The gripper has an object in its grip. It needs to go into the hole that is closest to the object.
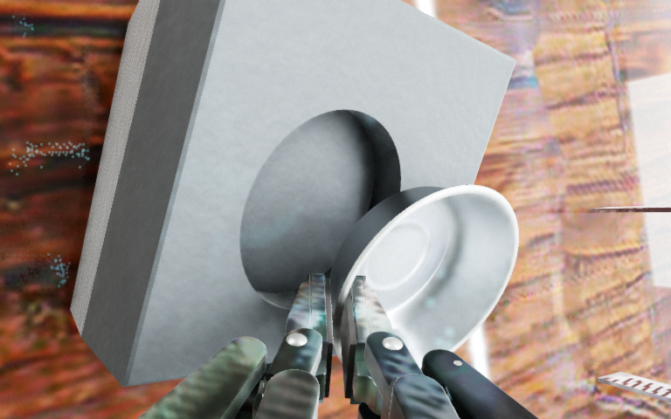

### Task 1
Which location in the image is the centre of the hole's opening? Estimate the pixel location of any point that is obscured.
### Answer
[328, 213]
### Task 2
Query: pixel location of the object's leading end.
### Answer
[394, 256]
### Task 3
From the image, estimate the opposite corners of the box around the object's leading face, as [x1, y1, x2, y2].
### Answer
[328, 187, 455, 320]
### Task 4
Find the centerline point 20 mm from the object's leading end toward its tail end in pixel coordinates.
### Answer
[430, 287]
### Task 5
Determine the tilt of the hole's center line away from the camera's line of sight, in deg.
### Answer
47.7°
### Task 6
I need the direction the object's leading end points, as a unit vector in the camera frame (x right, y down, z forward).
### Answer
[-0.51, -0.46, 0.72]
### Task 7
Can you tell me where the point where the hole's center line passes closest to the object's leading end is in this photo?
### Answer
[344, 221]
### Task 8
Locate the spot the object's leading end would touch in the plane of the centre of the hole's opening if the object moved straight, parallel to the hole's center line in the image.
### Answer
[379, 248]
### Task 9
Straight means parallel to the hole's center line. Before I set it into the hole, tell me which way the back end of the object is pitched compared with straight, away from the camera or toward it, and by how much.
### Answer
Toward the camera by 5.3°
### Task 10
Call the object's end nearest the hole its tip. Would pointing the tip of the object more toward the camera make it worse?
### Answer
No
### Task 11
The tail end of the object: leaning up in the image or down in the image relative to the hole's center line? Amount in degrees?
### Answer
down, 10.5°
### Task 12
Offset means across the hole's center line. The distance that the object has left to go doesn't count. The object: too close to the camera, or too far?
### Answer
Too far
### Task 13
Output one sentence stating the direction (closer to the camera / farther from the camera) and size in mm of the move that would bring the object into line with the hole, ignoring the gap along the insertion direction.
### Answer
Move it 33 mm closer to the camera.
